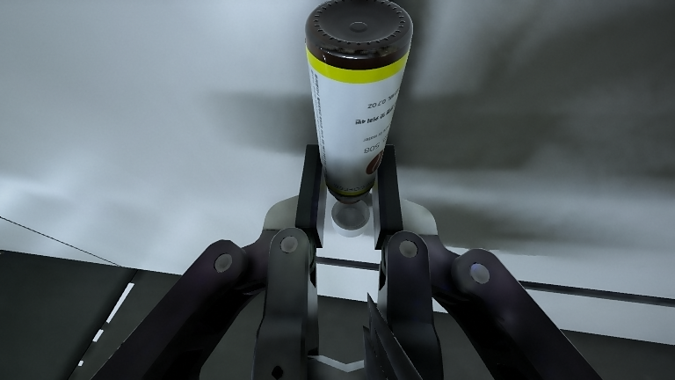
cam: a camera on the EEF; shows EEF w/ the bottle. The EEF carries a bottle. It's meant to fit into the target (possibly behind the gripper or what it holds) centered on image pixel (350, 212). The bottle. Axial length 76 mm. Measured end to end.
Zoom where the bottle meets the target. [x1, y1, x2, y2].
[270, 80, 450, 260]
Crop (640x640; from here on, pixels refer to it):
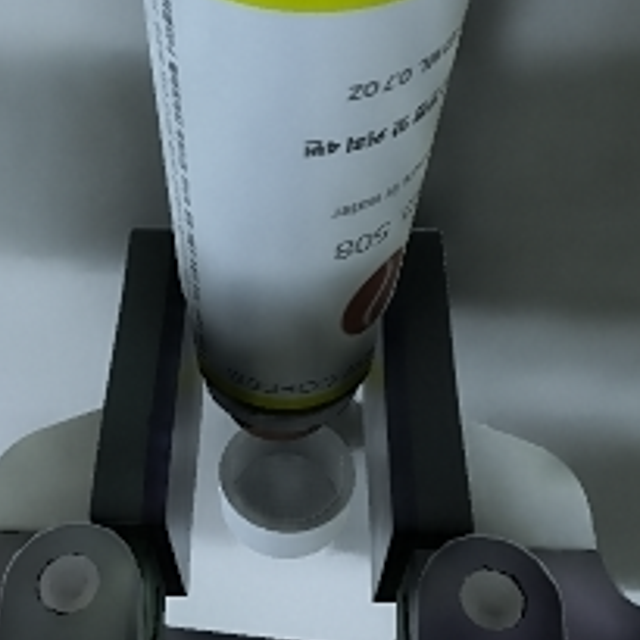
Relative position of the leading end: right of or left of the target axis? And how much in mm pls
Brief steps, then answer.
Leading end at (280, 390), target at (287, 470)
Gap along the axis ≈ 18.2 mm
Pushed straight in, it lands at (276, 457)
Its miss has a component of 11.5 px left
Scale that way ≈ 6.32 px/mm
Offset = 11.5 / 6.32 = 1.8 mm
So: left, 1.8 mm
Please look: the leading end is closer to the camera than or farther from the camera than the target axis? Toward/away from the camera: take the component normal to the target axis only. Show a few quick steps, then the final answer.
Leading end at (280, 390), target at (287, 470)
Gap along the axis ≈ 18.2 mm
Pushed straight in, it lands at (276, 457)
Its miss has a component of 12.6 px farther from the camera
Scale that way ≈ 5.43 px/mm
Offset = 12.6 / 5.43 = 2.3 mm
So: farther
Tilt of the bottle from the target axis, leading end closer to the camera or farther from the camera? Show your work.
Leading end at (280, 390)
50 mm back along its center line: (296, 118)
If it were straight, that would be at (298, 71)
The difference has a component of 42.9 px closer to the camera
At about 6.61 px/mm, that's 42.9 / 6.61 = 6.5 mm
Its tail end leans asin(6.5 / 50) = 7° that way, so its leading end points farther from the camera
So: farther
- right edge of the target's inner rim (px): (344, 474)
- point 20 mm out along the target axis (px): (292, 396)
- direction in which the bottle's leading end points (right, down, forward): [0.01, 0.48, 0.88]
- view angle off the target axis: 31°
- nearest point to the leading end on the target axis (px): (292, 404)
